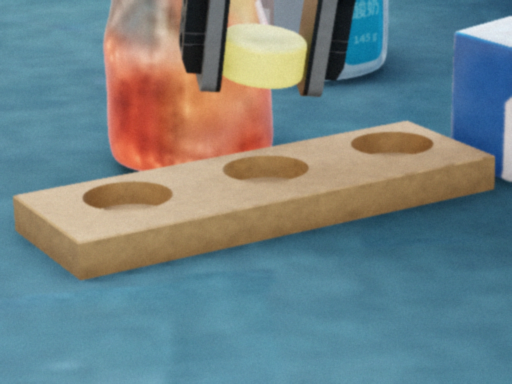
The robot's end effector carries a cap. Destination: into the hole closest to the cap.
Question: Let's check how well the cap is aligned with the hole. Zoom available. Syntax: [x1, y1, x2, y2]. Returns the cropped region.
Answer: [150, 0, 400, 250]
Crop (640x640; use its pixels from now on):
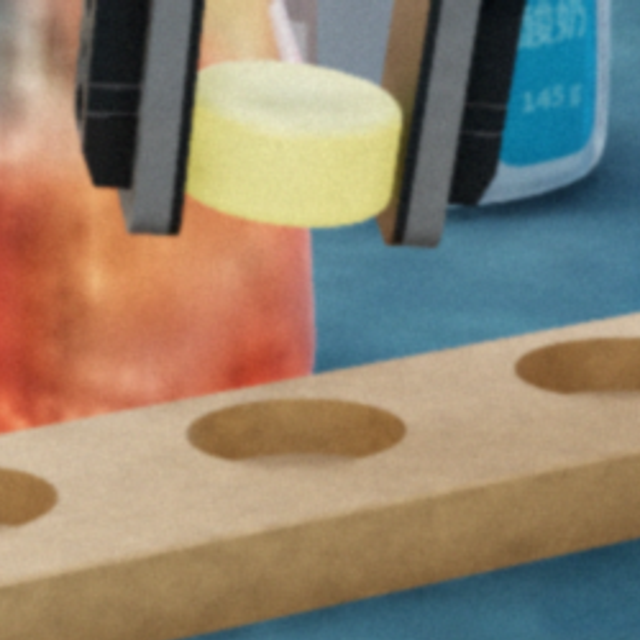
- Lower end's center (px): (280, 190)
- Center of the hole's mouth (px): (296, 431)
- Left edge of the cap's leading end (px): (172, 177)
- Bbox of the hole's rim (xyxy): [185, 398, 406, 465]
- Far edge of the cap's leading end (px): (281, 154)
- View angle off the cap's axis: 70 degrees
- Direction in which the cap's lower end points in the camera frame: [-0.13, 0.91, 0.40]
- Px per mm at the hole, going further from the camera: 2.2
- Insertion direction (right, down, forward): [0.02, 0.95, 0.32]
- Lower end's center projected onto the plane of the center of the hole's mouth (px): (286, 440)
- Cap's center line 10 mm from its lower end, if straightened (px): (279, 117)

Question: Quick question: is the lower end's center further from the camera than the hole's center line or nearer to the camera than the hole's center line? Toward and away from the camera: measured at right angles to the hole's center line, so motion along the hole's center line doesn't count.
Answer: Nearer

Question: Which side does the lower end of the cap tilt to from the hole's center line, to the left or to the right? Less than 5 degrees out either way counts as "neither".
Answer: Left

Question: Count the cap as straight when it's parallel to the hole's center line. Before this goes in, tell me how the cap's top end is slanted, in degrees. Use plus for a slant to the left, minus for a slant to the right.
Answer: -8°

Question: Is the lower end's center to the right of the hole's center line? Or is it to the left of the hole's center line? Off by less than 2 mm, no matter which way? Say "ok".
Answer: ok

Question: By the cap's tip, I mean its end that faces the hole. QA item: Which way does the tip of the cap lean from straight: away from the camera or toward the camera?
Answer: The tip leans 5° away from the camera.
